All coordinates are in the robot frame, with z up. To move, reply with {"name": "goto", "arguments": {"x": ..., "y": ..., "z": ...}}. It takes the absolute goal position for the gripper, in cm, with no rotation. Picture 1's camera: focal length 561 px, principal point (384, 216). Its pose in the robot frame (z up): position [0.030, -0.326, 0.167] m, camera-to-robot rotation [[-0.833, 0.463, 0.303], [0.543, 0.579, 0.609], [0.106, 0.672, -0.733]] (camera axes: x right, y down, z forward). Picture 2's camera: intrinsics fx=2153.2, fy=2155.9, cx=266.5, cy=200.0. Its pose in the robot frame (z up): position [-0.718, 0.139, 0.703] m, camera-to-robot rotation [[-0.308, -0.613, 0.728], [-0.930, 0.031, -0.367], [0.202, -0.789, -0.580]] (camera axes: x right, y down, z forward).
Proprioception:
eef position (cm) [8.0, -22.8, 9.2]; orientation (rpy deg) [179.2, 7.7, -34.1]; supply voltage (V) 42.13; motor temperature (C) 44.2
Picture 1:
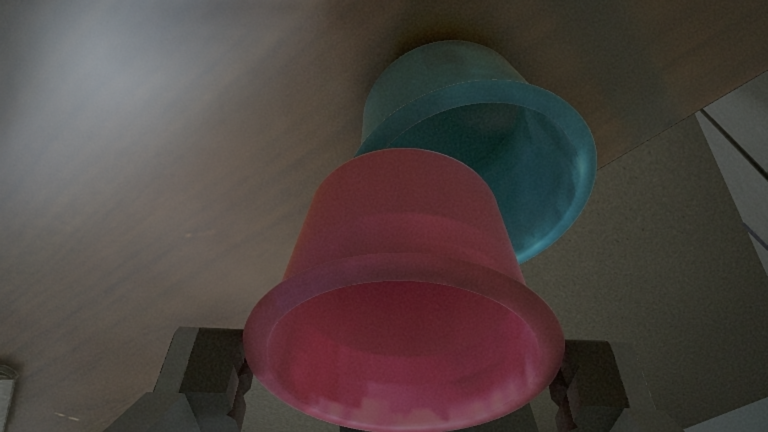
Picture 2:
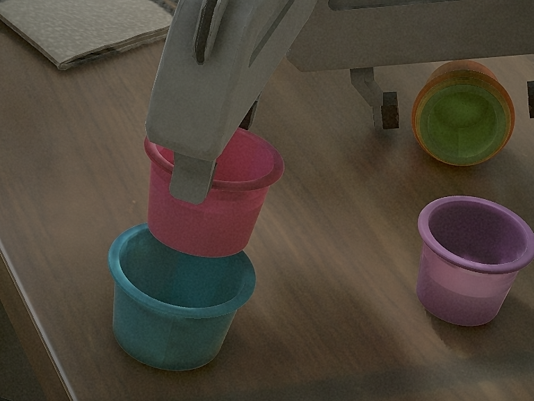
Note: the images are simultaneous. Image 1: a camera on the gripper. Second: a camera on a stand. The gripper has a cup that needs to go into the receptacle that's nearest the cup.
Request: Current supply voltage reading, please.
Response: 42.13 V

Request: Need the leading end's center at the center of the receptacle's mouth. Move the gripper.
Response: {"name": "goto", "arguments": {"x": 6.2, "y": -21.6, "z": 8.5}}
